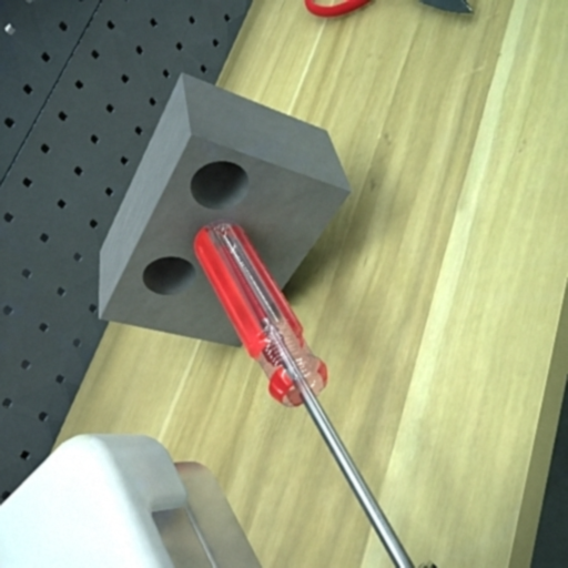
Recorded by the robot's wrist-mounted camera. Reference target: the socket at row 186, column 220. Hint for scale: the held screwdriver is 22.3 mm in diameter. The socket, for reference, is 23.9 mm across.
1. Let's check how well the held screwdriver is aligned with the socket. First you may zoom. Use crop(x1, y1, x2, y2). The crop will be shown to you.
crop(110, 90, 400, 380)
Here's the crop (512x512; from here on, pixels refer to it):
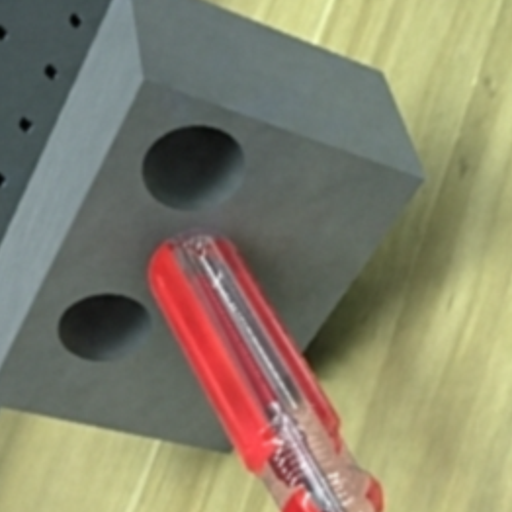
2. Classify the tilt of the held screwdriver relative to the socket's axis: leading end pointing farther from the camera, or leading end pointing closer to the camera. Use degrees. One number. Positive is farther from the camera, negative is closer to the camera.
-5
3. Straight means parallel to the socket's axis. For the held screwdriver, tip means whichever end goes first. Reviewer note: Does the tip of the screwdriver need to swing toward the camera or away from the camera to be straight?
The tip needs to swing 5° away from the camera.
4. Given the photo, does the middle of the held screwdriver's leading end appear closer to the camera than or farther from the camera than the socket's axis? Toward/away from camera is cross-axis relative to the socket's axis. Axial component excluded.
farther
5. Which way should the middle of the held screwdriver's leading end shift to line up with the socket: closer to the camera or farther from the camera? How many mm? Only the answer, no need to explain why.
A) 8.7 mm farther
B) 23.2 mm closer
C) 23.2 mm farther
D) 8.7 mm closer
B
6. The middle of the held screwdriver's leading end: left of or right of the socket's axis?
left
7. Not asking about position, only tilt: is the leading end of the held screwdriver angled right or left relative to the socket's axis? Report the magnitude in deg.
left, 15°
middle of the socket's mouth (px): (194, 169)
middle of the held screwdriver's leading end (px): (185, 254)
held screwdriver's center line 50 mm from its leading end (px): (270, 404)
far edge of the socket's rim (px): (201, 210)
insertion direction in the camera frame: [-0.18, -0.70, 0.69]
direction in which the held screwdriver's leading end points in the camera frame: [-0.43, -0.69, 0.59]
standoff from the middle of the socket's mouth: 1.9 mm
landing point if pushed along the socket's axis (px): (184, 249)
